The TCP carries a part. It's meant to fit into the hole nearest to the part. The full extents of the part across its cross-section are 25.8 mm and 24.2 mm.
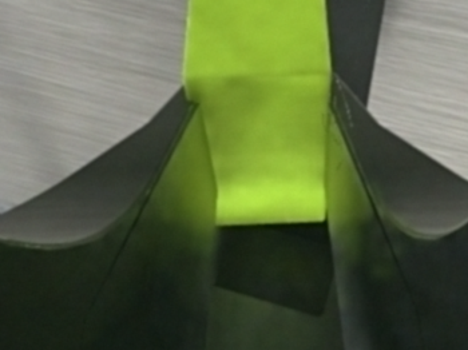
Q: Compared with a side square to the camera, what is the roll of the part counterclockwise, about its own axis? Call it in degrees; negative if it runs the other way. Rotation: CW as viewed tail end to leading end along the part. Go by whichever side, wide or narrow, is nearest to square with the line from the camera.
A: -3
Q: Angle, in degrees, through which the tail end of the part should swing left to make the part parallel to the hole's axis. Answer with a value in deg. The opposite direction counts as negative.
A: -3
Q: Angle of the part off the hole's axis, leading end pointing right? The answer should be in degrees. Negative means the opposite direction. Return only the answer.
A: 3
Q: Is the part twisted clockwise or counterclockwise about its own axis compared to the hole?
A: Counterclockwise
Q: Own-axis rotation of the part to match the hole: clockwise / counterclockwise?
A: Clockwise
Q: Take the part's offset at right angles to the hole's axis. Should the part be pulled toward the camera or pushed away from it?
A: pulled
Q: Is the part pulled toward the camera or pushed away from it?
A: pushed
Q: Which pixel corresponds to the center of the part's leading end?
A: (268, 172)
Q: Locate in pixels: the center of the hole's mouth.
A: (275, 231)
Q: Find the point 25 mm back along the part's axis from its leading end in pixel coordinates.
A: (263, 106)
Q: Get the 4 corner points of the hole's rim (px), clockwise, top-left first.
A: (235, 157), (356, 189), (322, 318), (186, 277)
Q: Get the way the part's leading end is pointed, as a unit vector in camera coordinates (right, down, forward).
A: [0.01, 0.66, 0.75]
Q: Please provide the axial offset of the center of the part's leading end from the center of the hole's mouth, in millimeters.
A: 2.7
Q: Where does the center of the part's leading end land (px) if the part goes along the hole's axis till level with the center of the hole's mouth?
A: (268, 179)
